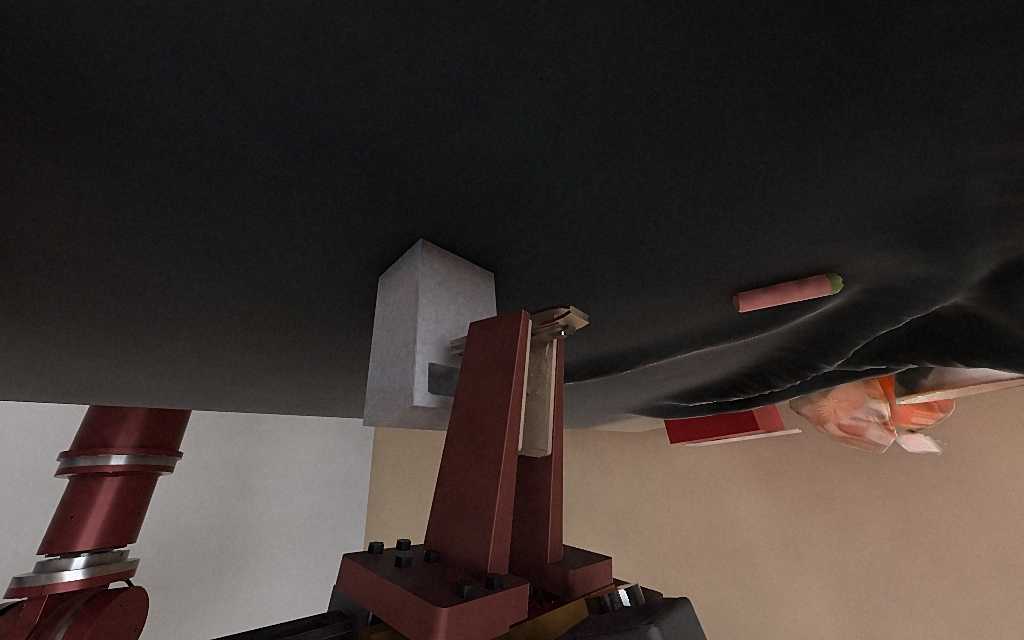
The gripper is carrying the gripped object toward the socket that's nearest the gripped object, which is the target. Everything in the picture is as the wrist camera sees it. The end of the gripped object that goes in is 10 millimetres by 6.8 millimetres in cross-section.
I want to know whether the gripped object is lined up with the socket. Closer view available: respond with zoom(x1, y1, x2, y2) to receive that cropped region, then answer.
zoom(370, 260, 530, 420)
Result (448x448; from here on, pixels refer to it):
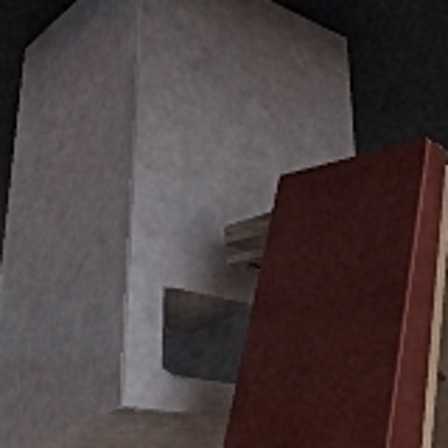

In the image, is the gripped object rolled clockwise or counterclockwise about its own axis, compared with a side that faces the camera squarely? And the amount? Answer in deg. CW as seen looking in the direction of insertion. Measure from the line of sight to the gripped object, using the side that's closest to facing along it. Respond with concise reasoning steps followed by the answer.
Across its leading end, its midline runs from [247, 273] to [248, 232]
Square to the camera, that would run from [253, 273] to [242, 232]
So it's rolled about 22° clockwise
So: 22° clockwise

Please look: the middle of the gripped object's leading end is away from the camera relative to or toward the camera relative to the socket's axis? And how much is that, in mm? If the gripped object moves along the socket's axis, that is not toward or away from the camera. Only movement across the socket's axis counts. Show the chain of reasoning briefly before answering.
Leading end at [247, 252], socket at [210, 337]
Gap along the axis ≈ 4.5 mm
Pushed straight in, it lands at [228, 262]
Its miss has a component of 47.9 px away from the camera
Scale that way ≈ 5.57 px/mm
Offset = 47.9 / 5.57 = 8.6 mm
So: 8.6 mm away

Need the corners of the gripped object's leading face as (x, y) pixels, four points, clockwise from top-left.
[223, 225], [272, 239], [271, 279], [221, 267]

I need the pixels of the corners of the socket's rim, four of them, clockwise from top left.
[163, 285], [254, 304], [255, 387], [161, 373]

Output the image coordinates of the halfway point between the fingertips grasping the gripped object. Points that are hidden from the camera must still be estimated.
[410, 200]

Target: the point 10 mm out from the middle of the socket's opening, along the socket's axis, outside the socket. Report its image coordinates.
[255, 317]

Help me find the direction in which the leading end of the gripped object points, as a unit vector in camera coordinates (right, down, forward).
[-0.77, 0.23, 0.59]
